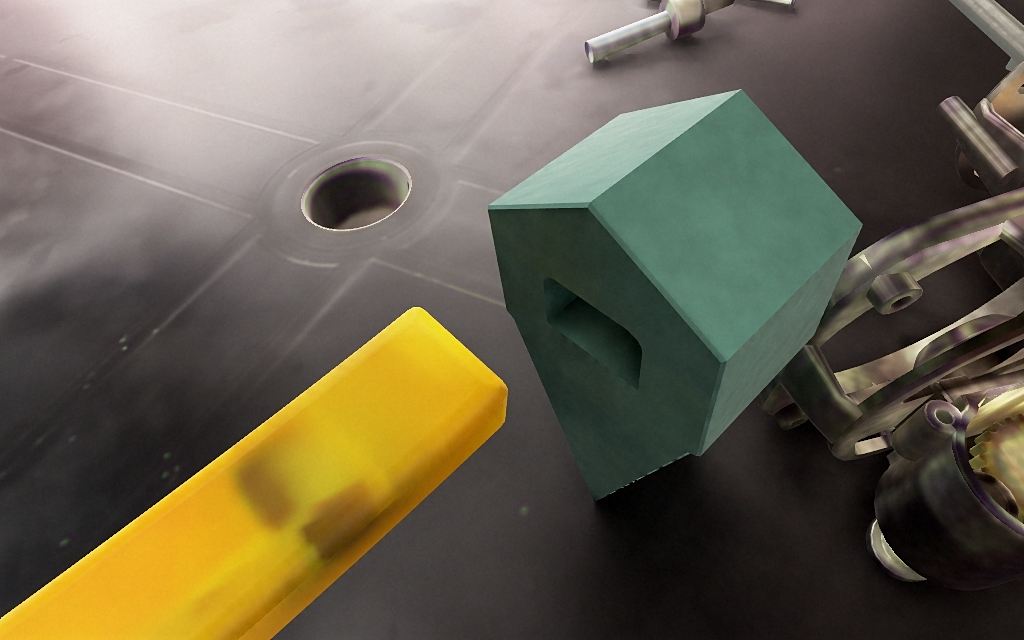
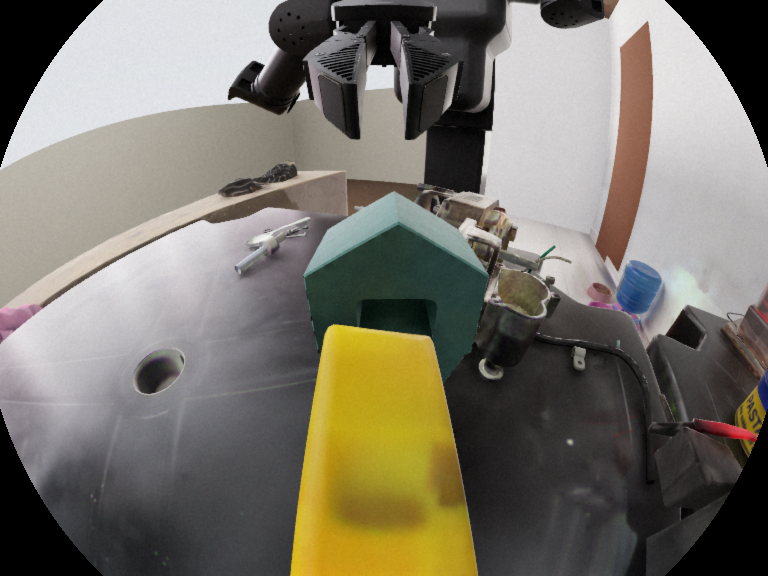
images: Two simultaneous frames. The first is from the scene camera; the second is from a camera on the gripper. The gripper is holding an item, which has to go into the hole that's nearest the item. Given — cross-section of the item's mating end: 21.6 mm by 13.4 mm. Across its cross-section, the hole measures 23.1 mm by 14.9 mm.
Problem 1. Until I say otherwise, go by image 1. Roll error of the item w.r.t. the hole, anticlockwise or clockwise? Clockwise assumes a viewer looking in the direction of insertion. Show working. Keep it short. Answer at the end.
Across its leading end, its midline runs from x=425, y=317 to x=511, y=403
Matched to the hole, that would run from x=427, y=324 to x=511, y=396
So it's rolled about 12° clockwise
So: clockwise

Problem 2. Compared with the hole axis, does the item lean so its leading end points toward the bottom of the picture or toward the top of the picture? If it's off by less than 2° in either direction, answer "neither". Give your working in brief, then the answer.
Leading end at x=467, y=358
50 mm back along its center line: x=163, y=596
If it were straight, that would be at x=166, y=598
The difference has a component of 2.3 px toward the top of the picture
At about 7.96 px/mm, that's 2.3 / 7.96 = 0.3 mm
Its back end leans asin(0.3 / 50) = 0° that way
So: neither

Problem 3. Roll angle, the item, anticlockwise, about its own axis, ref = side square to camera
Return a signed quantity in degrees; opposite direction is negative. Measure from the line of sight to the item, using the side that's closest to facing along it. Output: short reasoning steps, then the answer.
Across its leading end, its midline runs from x=425, y=317 to x=511, y=403
Square to the camera, that would run from x=426, y=307 to x=507, y=409
So it's rolled about 22° anticlockwise
So: 22

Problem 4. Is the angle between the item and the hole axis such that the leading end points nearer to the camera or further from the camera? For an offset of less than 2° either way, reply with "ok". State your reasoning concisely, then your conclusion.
Leading end at x=467, y=358
50 mm back along its center line: x=163, y=596
If it were straight, that would be at x=166, y=598
The difference has a component of 1.6 px nearer to the camera
At about 2.54 px/mm, that's 1.6 / 2.54 = 0.6 mm
Its back end leans asin(0.6 / 50) = 1° that way, so its leading end points further from the camera
So: ok

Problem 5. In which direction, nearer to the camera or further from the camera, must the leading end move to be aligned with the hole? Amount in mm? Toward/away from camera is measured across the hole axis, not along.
6.4 mm further

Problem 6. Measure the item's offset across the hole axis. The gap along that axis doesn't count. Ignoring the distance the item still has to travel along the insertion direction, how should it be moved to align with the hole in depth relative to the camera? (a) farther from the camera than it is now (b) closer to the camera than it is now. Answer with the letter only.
a

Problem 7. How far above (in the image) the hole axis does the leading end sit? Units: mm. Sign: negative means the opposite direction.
9.4

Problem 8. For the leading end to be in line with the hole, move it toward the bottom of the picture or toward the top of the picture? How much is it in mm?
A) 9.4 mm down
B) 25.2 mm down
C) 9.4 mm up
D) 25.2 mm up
A
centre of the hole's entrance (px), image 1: x=590, y=330
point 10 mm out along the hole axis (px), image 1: x=550, y=364
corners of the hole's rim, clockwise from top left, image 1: x=541, y=270, x=643, y=340, x=638, y=390, x=547, y=322
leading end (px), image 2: x=376, y=349
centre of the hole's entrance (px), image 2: x=396, y=320
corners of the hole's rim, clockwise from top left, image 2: x=354, y=299, x=438, y=298, x=433, y=338, x=358, y=339
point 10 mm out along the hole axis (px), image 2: x=397, y=343
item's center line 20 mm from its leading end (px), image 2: x=374, y=437
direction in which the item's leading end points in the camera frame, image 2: [0.00, -0.51, 0.86]
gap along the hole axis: 22.6 mm
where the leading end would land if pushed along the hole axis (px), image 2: x=379, y=289
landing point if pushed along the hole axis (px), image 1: x=568, y=277

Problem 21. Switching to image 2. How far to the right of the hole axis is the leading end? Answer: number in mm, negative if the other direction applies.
-4.7

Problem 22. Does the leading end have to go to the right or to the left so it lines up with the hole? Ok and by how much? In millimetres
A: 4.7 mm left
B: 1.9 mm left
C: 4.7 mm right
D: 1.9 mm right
C
